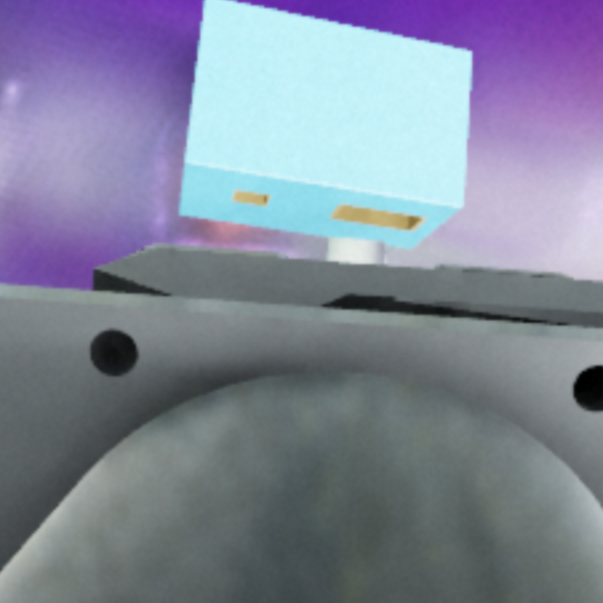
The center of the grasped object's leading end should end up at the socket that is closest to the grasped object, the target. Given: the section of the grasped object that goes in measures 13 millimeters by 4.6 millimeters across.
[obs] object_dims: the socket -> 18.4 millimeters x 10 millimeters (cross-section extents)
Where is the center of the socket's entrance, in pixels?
(377, 218)
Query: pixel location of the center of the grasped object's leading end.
(357, 243)
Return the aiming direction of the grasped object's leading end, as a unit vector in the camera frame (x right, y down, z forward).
[0.07, -0.96, 0.27]
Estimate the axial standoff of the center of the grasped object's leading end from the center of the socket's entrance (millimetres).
6.9
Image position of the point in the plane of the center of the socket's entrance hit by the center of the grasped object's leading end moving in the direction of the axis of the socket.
(359, 213)
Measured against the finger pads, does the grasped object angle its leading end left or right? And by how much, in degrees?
Hard to tell from this view: probably between 10° left and 21° right. I'd look again from closer, or from another side.
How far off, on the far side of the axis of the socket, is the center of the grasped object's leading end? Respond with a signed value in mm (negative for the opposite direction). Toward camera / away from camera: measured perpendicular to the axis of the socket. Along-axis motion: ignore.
-2.3
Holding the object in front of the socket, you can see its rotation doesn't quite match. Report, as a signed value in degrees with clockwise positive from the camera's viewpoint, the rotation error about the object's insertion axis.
-12 degrees
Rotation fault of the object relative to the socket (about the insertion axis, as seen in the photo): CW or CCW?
CCW
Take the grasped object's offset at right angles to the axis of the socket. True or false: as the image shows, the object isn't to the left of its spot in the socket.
False
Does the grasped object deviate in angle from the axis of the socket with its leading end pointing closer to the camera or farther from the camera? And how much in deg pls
5° farther
